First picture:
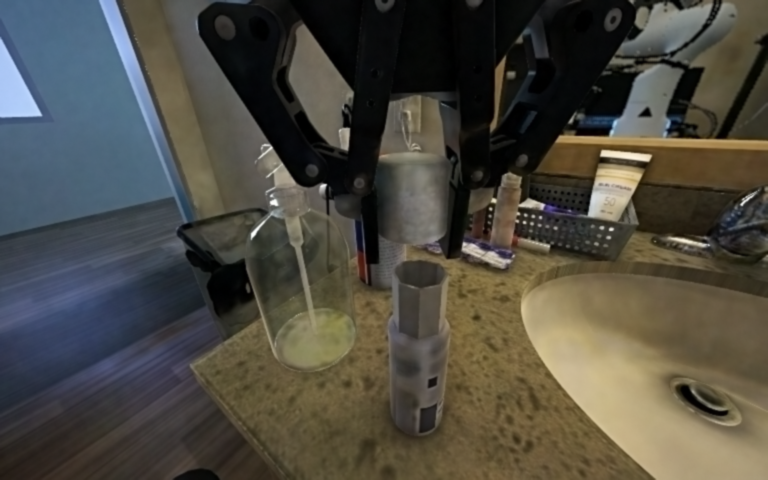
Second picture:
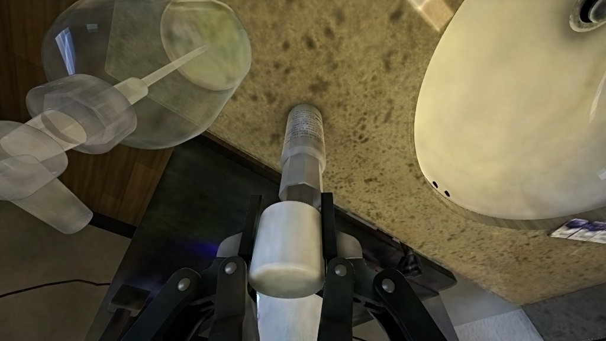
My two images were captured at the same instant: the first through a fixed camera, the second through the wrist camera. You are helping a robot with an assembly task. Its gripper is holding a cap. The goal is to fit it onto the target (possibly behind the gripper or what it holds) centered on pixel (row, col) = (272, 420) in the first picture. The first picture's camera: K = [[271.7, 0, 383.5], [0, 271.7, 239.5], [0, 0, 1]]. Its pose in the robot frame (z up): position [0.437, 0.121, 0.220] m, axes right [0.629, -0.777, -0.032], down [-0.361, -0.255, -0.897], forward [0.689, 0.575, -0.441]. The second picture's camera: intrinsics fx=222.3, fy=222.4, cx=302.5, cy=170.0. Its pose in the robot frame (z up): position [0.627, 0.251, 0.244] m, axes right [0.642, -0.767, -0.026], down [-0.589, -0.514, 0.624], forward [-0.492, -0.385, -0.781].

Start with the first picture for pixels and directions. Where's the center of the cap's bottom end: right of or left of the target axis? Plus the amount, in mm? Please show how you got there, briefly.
Leading end at [411, 230], target at [420, 272]
Gap along the axis ≈ 22.2 mm
Pushed straight on, it lands at [410, 267]
Its miss has a component of 9.6 px left
Scale that way ≈ 1.86 px/mm
Offset = 9.6 / 1.86 = 5.2 mm
Answer: left, 5.2 mm

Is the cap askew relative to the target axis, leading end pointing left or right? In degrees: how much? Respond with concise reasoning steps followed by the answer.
Leading end at [411, 230]
30 mm back along its center line: [412, 172]
If it were straight, that would be at [411, 172]
The difference has a component of 0.9 px right
At about 2.17 px/mm, that's 0.9 / 2.17 = 0.4 mm
Its rear end leans asin(0.4 / 30) = 1° that way, so its leading end points left
Answer: left, 1 deg

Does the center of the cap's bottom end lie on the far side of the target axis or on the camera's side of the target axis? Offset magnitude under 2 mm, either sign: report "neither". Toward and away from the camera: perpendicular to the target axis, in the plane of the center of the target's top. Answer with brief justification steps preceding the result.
The first picture: leading end at [411, 230], target at [420, 272]
The second picture: leading end at [292, 219], target at [301, 198]
Let g be the gap along the axis, d the offset away from the first picture's camera, and s the offset to the right in the first picture
s ≈ -5.2 mm
In the first picture it looks 21.2 mm out along the axis: 0.84 g + 0.54 d + 0.01 s = 21.2
In the second picture it looks 12.2 mm out along the axis: 0.72 g - 0.69 d + 0.07 s = 12.2
Solving: g = 22.1 mm, d = 4.9 mm
Answer: far side

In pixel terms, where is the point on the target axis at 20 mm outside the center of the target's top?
[421, 239]

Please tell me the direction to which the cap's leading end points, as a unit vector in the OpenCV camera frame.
[0.02, 0.89, 0.45]

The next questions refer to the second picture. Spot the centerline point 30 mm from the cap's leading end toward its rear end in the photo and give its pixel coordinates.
[288, 271]

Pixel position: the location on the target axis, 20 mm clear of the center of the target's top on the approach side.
[300, 222]

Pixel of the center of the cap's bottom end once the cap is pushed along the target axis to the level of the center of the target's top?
[294, 192]
